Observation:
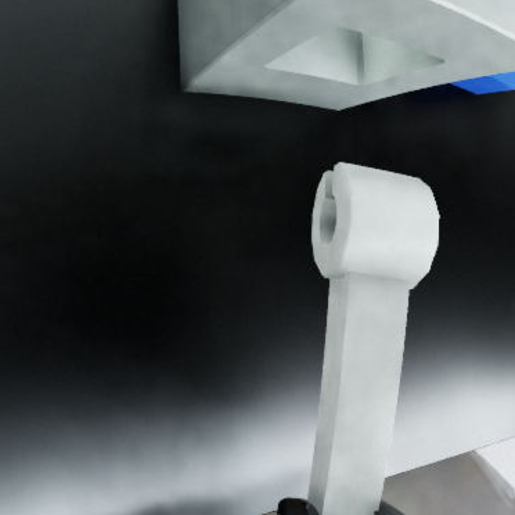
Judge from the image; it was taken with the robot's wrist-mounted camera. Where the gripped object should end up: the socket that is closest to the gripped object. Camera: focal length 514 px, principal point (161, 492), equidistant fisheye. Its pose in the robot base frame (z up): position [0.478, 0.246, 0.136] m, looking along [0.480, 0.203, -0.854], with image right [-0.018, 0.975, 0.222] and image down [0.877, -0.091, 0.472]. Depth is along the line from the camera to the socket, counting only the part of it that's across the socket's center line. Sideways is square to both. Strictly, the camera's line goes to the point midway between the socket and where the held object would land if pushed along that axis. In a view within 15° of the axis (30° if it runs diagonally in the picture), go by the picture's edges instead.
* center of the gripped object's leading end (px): (373, 173)
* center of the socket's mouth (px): (350, 60)
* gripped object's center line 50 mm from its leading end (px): (357, 397)
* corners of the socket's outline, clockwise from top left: (262, 67), (334, 25), (449, 61), (361, 86)
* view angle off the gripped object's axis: 75°
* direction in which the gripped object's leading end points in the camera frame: [0.03, -0.93, -0.38]
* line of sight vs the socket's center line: 71°

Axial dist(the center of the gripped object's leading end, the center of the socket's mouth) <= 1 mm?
no
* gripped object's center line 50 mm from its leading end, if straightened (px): (359, 391)
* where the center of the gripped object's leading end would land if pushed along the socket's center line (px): (371, 71)

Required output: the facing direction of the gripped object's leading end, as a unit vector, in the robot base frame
[-0.99, 0.04, -0.11]

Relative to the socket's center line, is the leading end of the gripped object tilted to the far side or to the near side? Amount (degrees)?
far side, 8°

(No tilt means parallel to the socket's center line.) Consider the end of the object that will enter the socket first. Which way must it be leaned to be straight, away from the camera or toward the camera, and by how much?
Toward the camera, 8°

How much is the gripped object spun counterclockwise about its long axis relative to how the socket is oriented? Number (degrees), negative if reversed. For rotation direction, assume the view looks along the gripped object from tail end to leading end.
13

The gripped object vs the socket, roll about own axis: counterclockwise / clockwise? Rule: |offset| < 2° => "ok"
counterclockwise

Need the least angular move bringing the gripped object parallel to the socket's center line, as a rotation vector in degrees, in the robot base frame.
[0, 6, 5]

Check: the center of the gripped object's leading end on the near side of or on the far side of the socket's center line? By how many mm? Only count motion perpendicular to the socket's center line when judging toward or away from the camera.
far side, 7.1 mm

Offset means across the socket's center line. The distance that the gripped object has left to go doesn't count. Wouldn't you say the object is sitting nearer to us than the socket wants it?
No
